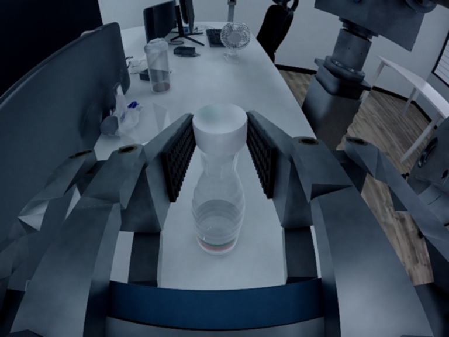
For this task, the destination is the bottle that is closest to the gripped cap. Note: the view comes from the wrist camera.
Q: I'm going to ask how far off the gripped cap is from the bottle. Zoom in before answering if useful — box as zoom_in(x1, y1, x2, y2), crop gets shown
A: zoom_in(170, 90, 290, 210)
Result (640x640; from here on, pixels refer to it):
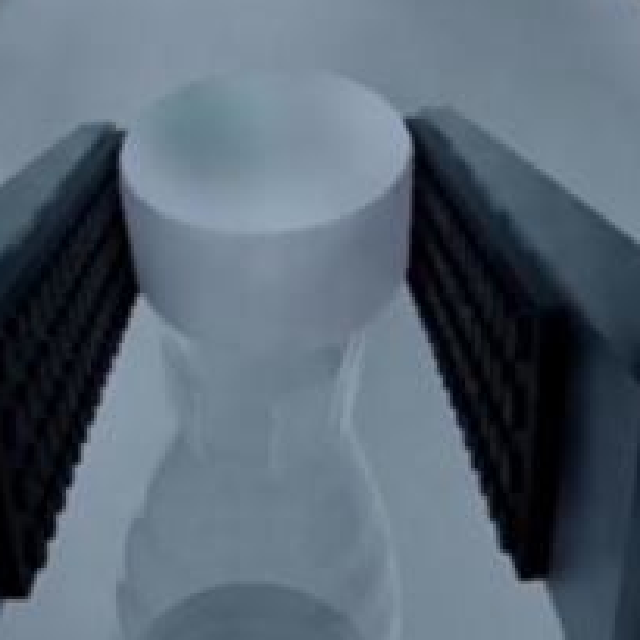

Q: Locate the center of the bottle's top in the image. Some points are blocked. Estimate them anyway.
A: [263, 330]

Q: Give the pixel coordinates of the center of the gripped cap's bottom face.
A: [271, 264]

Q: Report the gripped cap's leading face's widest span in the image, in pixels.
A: 267 px

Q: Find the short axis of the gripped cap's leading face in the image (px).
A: 176 px

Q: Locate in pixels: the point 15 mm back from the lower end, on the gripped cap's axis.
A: [266, 165]

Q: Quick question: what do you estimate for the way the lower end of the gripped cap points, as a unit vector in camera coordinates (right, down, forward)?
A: [0.03, 0.64, 0.76]

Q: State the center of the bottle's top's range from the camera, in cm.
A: 14.4 cm

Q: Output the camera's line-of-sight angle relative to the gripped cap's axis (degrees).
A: 49 deg

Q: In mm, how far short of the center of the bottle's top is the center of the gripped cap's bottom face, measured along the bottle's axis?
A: 16 mm

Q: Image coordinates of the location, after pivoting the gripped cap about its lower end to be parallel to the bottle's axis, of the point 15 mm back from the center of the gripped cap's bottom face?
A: [277, 168]

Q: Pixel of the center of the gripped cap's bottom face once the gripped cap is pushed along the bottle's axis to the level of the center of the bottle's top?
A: [267, 352]

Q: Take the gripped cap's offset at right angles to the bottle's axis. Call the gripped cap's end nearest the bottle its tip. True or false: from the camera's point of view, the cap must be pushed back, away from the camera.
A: True

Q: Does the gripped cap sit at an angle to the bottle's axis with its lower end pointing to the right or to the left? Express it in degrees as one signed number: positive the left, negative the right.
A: -5

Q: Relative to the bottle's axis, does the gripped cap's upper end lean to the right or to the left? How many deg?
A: left, 5 deg

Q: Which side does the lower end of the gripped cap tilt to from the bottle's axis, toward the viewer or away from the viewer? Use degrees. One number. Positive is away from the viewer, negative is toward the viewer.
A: -2
